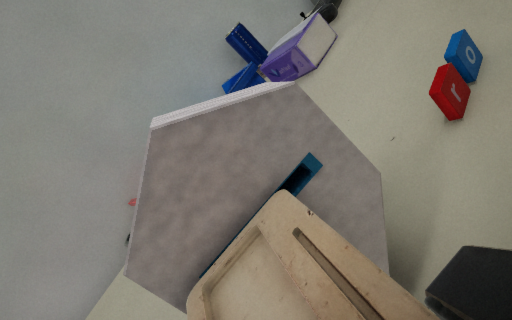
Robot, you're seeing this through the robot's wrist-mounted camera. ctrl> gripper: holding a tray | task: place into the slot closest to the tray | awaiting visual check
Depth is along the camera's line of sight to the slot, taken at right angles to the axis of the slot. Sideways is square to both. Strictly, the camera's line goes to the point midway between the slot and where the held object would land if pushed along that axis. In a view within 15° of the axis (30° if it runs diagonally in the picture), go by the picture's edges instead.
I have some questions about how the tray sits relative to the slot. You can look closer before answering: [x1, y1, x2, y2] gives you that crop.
[110, 30, 400, 320]
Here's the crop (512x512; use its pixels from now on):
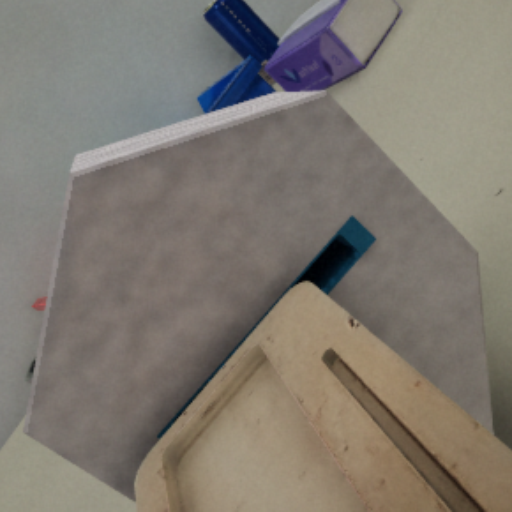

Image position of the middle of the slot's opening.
[268, 336]

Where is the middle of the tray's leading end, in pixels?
[228, 380]

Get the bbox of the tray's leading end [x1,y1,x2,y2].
[139, 282, 315, 477]

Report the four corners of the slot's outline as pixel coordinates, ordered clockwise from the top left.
[339, 233], [360, 253], [197, 438], [172, 421]

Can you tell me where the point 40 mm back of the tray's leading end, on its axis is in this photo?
[272, 476]

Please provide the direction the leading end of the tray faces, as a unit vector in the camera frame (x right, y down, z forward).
[-0.24, -0.19, 0.95]

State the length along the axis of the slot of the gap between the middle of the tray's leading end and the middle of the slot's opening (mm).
5 mm

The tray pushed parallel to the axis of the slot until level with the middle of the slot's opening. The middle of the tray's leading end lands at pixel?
[224, 371]

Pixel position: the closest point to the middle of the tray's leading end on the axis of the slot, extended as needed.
[273, 344]

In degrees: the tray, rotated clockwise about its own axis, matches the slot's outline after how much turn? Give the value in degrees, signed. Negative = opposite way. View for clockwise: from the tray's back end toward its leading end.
1

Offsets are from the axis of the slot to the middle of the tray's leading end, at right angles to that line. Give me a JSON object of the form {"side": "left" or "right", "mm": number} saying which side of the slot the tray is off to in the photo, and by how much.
{"side": "left", "mm": 14}

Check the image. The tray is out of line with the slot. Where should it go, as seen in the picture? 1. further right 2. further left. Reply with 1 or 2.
1

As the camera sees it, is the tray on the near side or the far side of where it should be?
the far side

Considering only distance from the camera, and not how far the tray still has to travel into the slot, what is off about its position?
It is too far from the camera

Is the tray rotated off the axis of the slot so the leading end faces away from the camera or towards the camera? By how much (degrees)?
Away, 1 degree

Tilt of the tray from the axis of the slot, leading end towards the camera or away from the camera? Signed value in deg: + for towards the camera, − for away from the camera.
-1

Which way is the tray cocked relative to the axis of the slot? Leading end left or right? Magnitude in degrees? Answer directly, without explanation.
0 degrees

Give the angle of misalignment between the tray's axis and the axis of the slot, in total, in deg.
1 degree
